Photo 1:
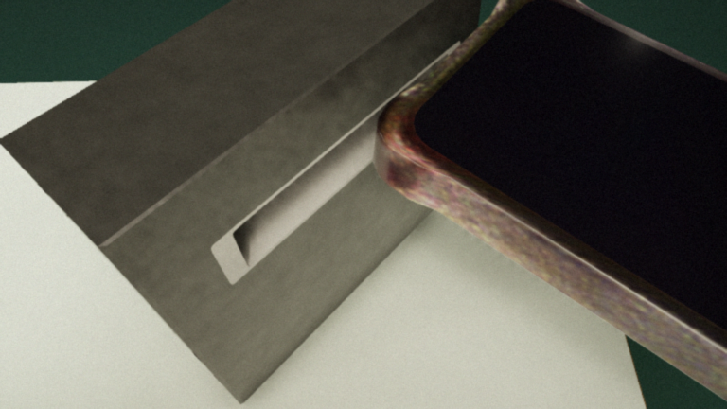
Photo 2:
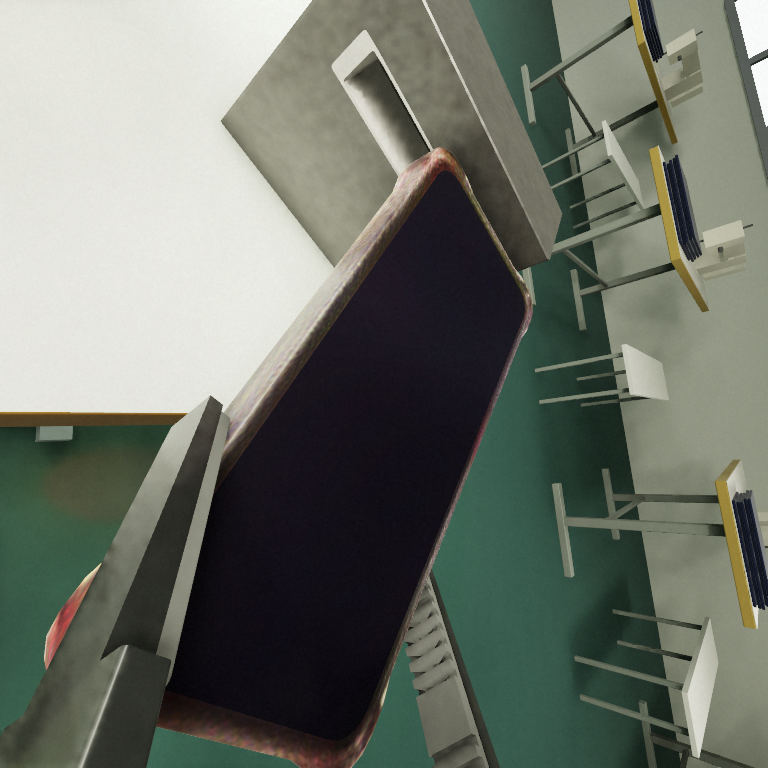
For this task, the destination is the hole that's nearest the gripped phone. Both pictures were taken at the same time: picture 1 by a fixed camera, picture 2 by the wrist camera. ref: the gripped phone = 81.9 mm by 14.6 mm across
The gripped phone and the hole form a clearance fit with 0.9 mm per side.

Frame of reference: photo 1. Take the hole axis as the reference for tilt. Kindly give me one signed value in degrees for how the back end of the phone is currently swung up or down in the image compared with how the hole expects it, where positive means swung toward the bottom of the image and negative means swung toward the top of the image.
+2°
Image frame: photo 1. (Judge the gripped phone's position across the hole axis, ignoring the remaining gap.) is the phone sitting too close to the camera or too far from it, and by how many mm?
too far from the camera, 11.9 mm
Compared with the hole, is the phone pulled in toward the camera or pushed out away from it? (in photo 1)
Pushed out
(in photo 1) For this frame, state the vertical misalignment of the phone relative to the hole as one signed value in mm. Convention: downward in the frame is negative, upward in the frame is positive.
+34.0 mm
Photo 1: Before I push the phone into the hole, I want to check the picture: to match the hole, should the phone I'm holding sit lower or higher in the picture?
lower
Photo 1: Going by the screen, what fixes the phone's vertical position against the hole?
Bring it lower
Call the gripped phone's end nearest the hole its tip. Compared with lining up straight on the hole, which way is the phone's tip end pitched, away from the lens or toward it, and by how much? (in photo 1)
Toward the lens, 8°
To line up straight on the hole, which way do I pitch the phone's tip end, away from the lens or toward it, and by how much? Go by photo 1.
Away from the lens, 8°
